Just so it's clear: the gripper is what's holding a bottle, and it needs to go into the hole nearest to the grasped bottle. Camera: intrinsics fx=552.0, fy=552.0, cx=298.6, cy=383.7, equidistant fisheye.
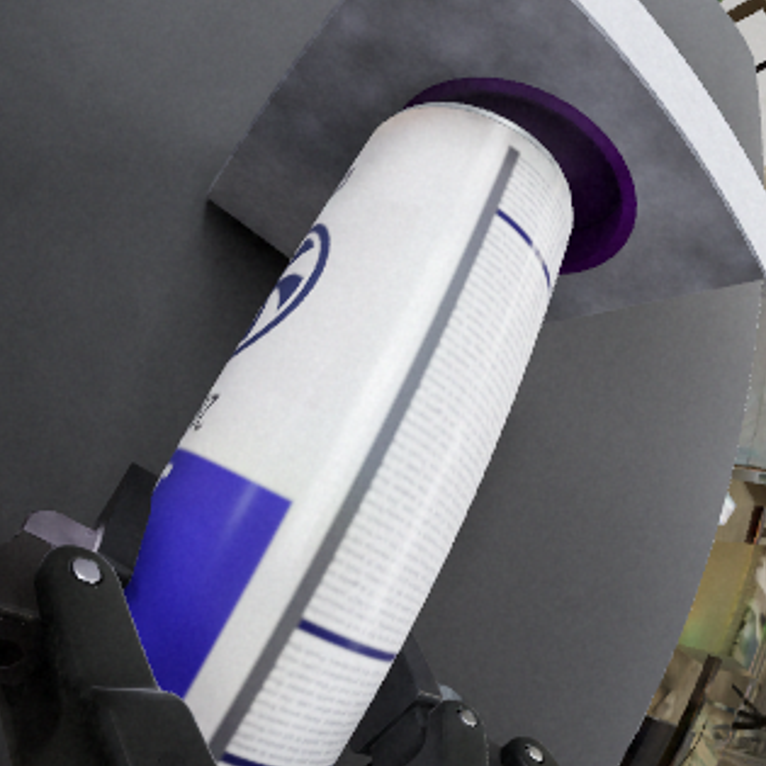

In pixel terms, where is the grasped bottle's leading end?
[469, 187]
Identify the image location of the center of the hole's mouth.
[508, 188]
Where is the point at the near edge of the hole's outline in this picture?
[548, 107]
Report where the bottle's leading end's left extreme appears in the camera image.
[374, 145]
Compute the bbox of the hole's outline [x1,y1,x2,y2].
[403, 91, 621, 265]
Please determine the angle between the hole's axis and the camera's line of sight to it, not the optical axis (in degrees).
46°
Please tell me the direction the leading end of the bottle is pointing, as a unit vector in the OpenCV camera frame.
[0.47, -0.84, 0.28]
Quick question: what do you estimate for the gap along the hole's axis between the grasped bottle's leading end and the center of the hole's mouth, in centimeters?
0.3 cm
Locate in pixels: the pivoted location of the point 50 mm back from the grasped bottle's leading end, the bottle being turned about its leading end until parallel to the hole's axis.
[395, 331]
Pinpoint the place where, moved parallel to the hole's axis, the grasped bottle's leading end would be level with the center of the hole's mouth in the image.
[473, 179]
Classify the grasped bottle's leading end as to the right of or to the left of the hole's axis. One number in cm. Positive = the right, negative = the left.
-1.0
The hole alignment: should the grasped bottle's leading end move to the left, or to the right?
Right
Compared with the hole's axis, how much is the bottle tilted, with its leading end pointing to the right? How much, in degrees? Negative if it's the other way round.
-1
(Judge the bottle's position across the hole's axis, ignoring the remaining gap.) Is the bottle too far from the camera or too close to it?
Too far from the camera, by 3 mm.
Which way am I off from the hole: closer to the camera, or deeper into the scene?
Deeper into the scene.
